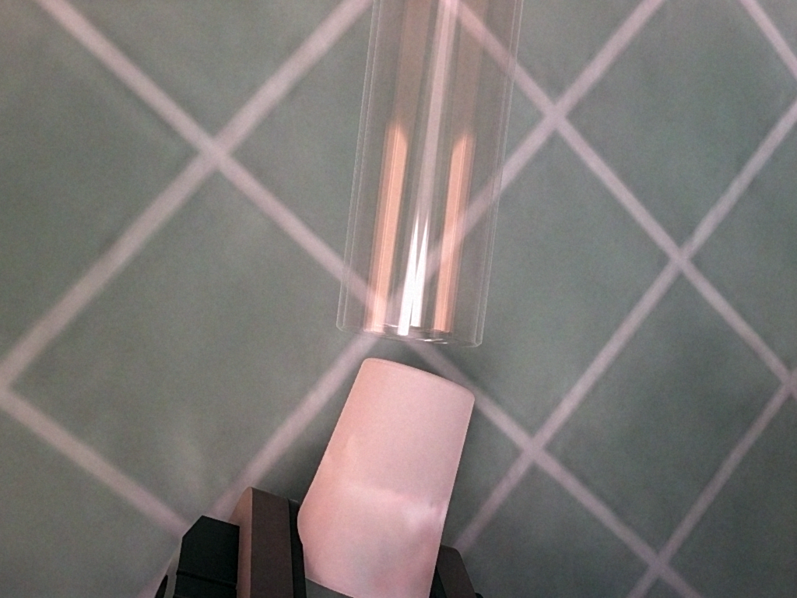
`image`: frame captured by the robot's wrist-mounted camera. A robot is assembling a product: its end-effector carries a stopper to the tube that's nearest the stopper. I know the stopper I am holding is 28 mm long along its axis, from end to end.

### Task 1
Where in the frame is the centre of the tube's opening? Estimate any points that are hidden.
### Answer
[408, 335]
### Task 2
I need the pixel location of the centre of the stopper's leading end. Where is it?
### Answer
[420, 376]
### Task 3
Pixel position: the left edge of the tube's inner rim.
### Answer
[342, 327]
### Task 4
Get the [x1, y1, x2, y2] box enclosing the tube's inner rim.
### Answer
[342, 326, 474, 345]
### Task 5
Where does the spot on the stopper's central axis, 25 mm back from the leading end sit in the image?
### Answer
[359, 559]
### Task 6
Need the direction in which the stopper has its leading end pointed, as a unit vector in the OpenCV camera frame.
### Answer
[0.32, -0.93, 0.20]
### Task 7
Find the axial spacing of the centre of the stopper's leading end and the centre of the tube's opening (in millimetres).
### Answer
5 mm
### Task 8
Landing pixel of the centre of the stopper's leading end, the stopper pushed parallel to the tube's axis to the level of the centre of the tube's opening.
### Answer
[424, 337]
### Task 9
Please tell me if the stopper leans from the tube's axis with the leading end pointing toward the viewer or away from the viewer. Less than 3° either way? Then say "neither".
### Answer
away
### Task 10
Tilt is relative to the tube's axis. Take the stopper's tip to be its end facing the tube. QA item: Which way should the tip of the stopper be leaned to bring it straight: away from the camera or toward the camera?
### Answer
The tip should be leaned 13.8° toward the camera.
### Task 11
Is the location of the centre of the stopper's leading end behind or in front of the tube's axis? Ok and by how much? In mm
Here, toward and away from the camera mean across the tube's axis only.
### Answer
0 mm
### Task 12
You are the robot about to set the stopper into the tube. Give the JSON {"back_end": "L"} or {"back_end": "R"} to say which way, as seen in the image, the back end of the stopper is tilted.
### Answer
{"back_end": "L"}
